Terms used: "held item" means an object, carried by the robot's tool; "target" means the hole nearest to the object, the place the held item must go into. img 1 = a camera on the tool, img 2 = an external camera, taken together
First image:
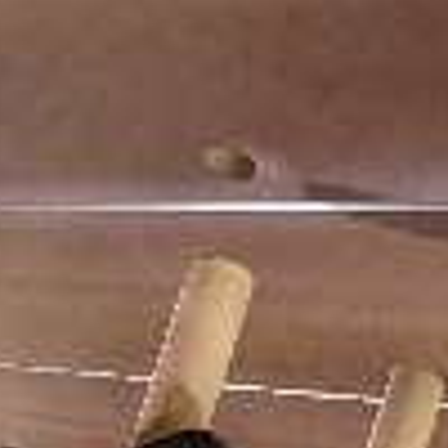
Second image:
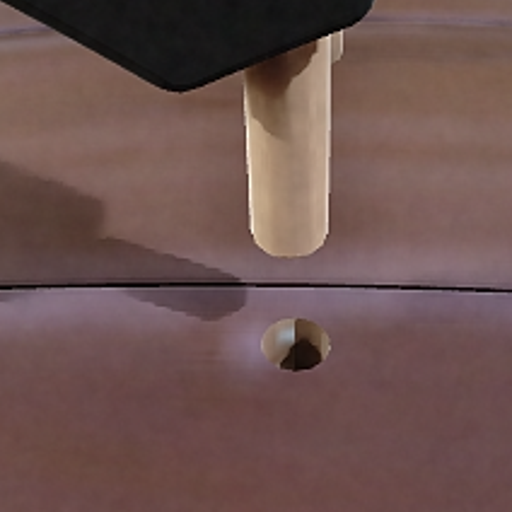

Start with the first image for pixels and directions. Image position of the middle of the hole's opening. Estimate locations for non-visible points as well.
[233, 164]
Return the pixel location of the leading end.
[224, 268]
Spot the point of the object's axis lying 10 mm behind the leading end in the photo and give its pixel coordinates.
[188, 376]
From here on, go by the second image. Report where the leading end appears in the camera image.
[289, 238]
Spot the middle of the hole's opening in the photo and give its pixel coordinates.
[295, 344]
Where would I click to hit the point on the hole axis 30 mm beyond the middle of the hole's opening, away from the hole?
[289, 14]
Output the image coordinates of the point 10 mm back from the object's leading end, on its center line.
[287, 127]
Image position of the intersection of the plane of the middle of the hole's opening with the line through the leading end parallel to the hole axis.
[290, 313]
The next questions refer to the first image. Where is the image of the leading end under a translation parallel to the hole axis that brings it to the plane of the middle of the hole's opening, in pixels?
[256, 184]
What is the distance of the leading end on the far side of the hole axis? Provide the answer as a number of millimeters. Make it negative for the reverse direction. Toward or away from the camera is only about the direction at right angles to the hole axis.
2.0
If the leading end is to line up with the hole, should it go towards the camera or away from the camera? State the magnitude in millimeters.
2.0 mm towards
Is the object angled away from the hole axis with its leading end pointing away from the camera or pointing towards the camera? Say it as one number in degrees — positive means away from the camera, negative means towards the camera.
-3
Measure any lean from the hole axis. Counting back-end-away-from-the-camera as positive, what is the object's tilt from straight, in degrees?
3 degrees
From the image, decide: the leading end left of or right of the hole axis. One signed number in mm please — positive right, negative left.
2.5
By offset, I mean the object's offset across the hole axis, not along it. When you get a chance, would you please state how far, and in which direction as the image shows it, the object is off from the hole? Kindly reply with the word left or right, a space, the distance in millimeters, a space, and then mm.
right 2.5 mm
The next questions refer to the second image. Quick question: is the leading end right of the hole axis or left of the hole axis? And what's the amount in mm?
0.4 mm left
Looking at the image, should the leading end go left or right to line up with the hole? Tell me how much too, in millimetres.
0.4 mm right
